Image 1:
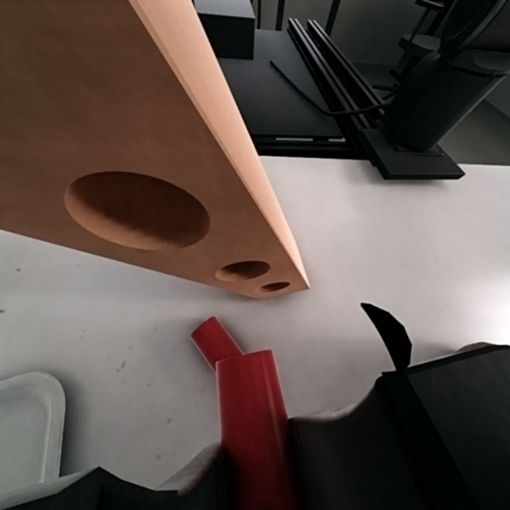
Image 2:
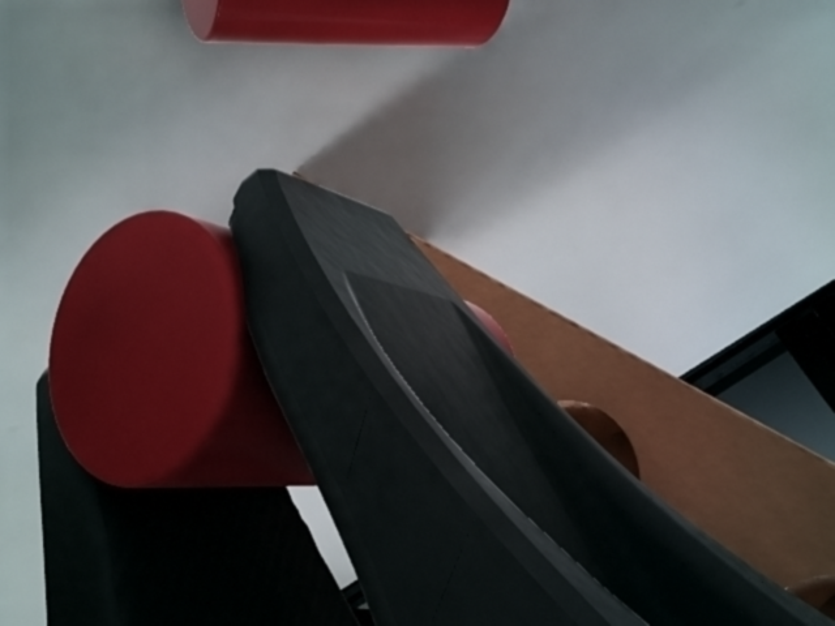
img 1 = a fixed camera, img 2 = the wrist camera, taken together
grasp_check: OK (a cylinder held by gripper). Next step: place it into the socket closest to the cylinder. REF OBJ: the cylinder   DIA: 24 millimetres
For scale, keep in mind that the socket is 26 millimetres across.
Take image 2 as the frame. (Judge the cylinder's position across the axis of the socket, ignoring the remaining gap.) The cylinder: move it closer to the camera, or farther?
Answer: Closer
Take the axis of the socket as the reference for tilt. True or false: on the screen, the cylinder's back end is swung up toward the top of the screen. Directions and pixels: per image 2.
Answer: False
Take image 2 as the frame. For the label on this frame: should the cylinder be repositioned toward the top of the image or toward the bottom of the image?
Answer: Bottom
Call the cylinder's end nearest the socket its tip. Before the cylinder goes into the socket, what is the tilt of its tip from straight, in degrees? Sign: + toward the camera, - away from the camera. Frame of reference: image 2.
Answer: -4.1°
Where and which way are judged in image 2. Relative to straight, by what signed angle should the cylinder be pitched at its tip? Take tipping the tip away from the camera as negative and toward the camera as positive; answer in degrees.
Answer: +4.1°
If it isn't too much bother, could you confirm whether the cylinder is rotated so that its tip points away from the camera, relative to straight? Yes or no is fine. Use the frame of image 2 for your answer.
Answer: Yes
